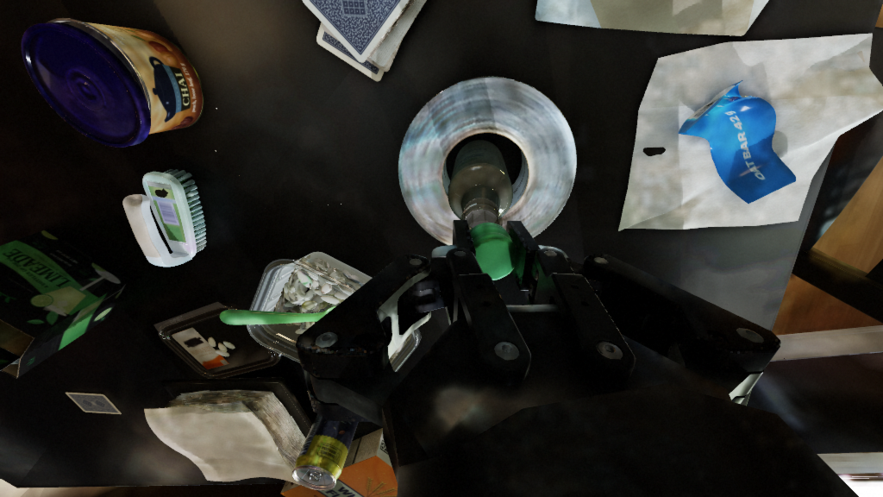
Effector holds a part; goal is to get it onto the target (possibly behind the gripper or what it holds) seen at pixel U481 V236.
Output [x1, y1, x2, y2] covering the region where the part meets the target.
[430, 200, 530, 300]
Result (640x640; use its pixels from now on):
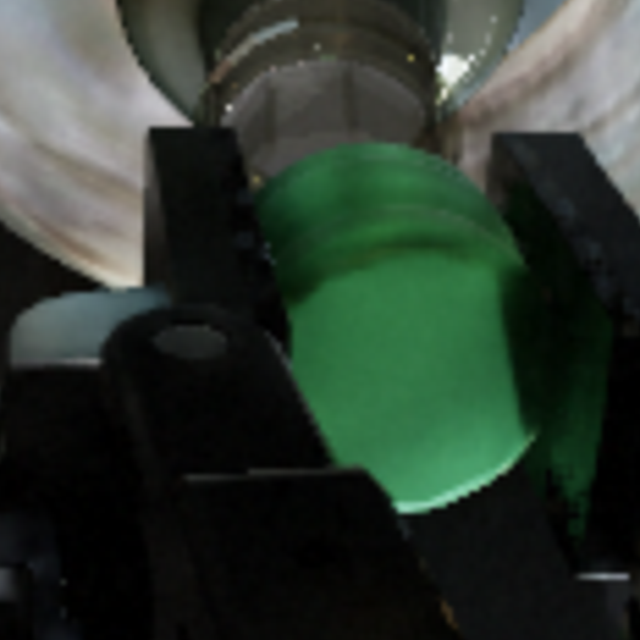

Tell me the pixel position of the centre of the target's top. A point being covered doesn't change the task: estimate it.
(327, 233)

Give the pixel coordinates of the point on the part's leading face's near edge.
(354, 141)

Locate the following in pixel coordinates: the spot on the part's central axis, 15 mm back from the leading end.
(392, 362)

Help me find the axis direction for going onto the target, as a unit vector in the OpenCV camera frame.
[0.10, -0.49, 0.87]

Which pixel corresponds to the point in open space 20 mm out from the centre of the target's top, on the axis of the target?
(330, 350)

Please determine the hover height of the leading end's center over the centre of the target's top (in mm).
5.2 mm

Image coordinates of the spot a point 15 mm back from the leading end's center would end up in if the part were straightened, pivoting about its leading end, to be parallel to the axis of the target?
(365, 368)

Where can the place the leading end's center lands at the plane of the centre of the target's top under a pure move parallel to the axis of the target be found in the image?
(358, 249)

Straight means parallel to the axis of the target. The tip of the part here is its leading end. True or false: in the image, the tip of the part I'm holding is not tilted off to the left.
False

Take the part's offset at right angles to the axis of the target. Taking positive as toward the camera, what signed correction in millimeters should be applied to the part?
+1.7 mm

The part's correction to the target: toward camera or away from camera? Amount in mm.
Toward camera, 1.7 mm.

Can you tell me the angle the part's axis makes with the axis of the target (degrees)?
8.2°
